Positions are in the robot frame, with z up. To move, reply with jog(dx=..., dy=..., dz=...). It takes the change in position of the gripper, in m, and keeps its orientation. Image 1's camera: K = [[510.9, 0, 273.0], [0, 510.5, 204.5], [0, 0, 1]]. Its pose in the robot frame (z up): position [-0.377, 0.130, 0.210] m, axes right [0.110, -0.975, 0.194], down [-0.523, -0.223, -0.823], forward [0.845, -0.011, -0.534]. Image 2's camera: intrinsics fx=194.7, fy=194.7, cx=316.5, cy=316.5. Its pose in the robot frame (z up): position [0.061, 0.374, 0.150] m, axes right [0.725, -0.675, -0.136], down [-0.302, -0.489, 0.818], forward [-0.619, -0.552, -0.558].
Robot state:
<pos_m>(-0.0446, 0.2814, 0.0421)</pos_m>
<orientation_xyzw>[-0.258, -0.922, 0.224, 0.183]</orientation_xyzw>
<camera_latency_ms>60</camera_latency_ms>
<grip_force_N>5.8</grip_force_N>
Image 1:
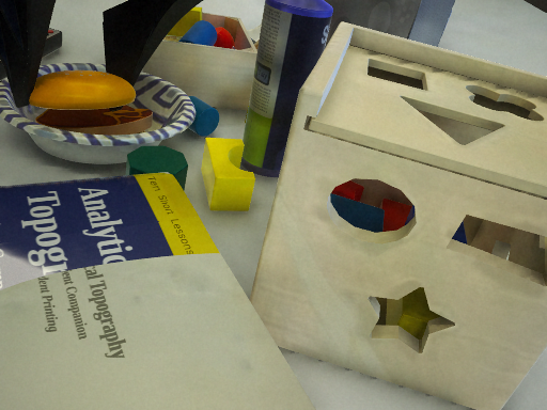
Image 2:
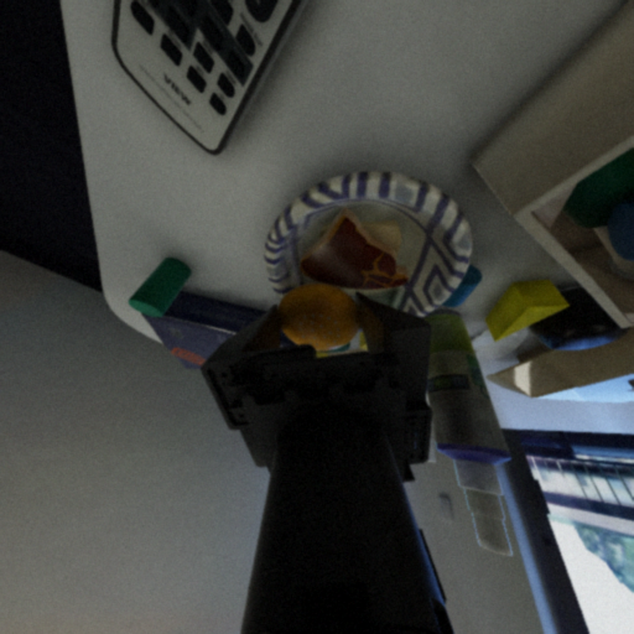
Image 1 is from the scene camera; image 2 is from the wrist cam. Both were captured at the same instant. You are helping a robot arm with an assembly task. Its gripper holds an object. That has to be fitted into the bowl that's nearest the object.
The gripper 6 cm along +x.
jog(dx=0.0600, dy=0.0000, dz=0.0000)
